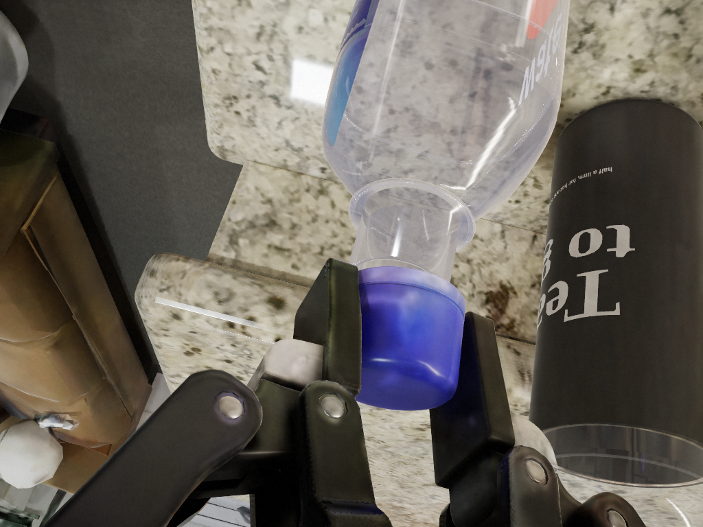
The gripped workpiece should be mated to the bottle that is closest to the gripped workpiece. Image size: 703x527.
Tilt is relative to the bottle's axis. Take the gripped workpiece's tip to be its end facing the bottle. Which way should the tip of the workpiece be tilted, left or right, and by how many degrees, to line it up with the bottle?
Right, 4 degrees
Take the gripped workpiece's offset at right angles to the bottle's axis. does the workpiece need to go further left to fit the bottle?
yes
